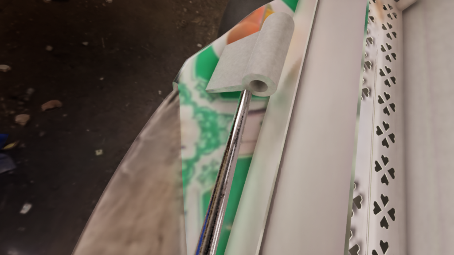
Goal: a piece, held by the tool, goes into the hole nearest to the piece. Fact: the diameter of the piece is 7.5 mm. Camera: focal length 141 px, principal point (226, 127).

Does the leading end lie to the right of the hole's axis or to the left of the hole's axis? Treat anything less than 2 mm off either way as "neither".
Left

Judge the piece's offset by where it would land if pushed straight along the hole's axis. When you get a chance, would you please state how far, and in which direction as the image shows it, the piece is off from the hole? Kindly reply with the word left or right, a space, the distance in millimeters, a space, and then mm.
left 5.5 mm

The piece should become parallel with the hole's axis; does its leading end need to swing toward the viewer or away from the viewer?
Toward

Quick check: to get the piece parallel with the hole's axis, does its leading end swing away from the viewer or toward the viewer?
Toward

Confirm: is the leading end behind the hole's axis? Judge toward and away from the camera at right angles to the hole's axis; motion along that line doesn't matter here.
Yes

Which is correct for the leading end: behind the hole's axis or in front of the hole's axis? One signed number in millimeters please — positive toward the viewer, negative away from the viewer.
-8.3

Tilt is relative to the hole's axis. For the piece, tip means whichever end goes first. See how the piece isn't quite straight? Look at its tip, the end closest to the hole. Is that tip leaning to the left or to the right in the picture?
Left
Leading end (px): (246, 94)
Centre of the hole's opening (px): (258, 86)
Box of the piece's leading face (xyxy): [240, 89, 252, 98]
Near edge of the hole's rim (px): (260, 80)
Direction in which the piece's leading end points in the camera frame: [0.25, -0.83, 0.50]
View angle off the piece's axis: 45 degrees
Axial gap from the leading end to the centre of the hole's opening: 2.5 mm
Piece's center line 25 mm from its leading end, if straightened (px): (233, 128)
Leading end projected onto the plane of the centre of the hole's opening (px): (247, 90)
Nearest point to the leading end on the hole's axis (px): (257, 89)
